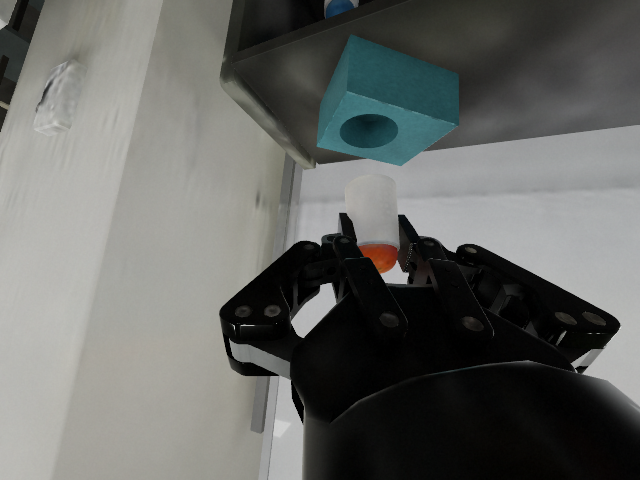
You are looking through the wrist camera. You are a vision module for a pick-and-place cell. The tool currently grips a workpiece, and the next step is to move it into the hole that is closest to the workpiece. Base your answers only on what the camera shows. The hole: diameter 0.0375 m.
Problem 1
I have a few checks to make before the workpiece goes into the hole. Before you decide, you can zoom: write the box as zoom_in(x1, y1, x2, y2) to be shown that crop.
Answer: zoom_in(260, 40, 490, 270)
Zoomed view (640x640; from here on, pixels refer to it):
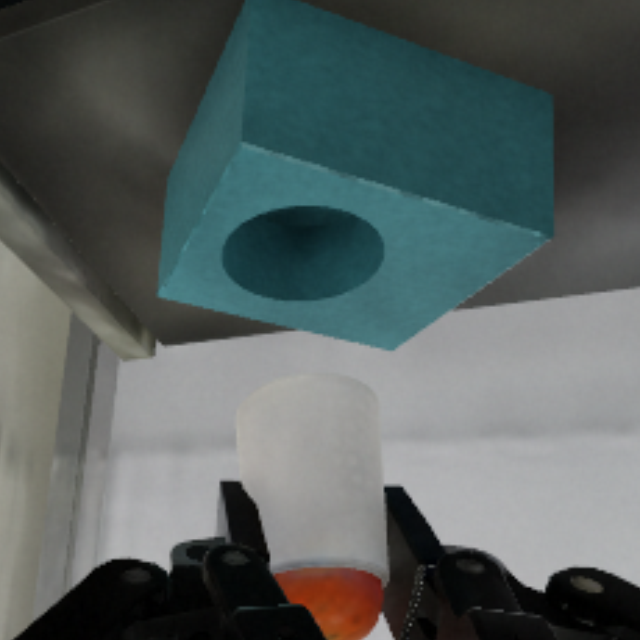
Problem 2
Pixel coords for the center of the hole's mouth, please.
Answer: (301, 258)
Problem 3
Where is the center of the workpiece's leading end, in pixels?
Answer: (306, 411)
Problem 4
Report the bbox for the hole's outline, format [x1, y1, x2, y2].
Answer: [221, 205, 384, 301]
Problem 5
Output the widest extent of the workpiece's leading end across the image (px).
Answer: 144 px
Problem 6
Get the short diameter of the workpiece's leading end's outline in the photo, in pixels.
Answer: 77 px
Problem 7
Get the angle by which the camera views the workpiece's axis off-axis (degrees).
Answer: 58°
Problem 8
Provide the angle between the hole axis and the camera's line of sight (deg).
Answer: 57°
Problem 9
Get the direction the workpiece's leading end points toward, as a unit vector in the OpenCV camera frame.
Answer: [0.02, -0.93, 0.36]
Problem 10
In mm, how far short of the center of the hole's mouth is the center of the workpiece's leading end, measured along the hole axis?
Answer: 32 mm
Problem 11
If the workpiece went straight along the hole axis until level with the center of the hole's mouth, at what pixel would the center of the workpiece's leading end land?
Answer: (312, 290)
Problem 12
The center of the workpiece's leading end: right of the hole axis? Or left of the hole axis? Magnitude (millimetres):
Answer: right, 3 mm
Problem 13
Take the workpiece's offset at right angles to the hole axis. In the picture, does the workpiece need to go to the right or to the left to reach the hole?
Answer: It needs to go to the left.
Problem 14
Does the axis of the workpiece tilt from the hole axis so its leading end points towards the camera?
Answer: no
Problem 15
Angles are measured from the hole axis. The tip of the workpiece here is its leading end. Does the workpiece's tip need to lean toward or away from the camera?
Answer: It needs to lean toward the camera.
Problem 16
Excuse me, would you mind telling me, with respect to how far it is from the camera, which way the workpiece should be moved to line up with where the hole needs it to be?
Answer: Nearer the camera
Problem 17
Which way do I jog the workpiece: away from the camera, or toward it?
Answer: toward
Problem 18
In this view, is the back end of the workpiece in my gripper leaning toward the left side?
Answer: No
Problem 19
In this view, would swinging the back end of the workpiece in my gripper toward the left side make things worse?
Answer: No
